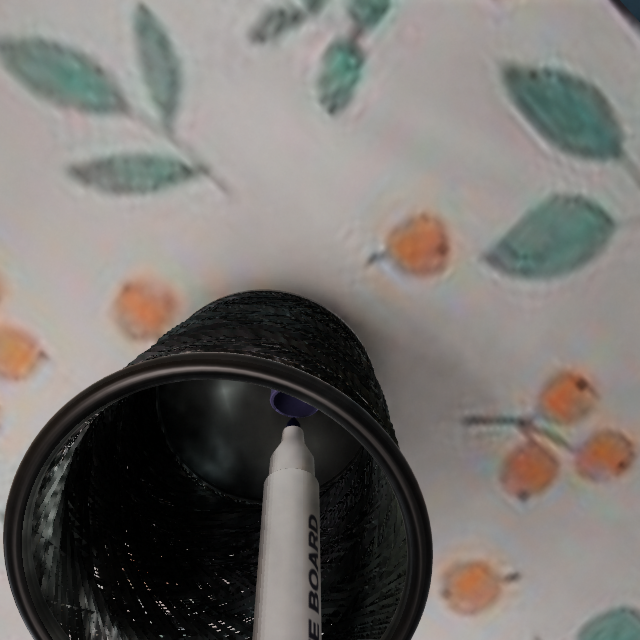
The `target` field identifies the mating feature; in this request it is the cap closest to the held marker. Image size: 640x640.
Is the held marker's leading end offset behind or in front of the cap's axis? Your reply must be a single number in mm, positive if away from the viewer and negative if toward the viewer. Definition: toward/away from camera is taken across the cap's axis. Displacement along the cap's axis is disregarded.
+3.4

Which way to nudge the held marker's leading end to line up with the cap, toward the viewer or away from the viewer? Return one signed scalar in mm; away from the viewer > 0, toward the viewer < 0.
-3.4

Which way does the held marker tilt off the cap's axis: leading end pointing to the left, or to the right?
Left

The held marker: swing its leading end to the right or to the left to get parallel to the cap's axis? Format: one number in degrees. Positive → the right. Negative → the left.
+4

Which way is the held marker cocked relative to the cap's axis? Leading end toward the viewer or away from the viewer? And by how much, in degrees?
Away, 9 degrees

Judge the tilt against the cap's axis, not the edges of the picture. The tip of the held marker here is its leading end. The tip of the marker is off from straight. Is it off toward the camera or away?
away

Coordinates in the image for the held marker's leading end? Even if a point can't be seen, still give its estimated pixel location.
x=293, y=418

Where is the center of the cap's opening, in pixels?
x=294, y=403

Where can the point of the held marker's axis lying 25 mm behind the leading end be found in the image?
x=291, y=483

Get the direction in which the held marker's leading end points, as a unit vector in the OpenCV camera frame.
[-0.01, -0.59, 0.81]

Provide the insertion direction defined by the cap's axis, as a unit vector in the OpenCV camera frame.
[0.08, -0.70, 0.71]

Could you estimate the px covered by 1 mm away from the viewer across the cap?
2.0

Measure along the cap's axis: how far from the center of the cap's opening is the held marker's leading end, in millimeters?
3.6 mm

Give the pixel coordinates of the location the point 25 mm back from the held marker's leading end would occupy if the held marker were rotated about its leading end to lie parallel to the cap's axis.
x=283, y=490

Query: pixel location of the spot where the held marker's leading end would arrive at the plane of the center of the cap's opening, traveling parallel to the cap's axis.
x=294, y=409
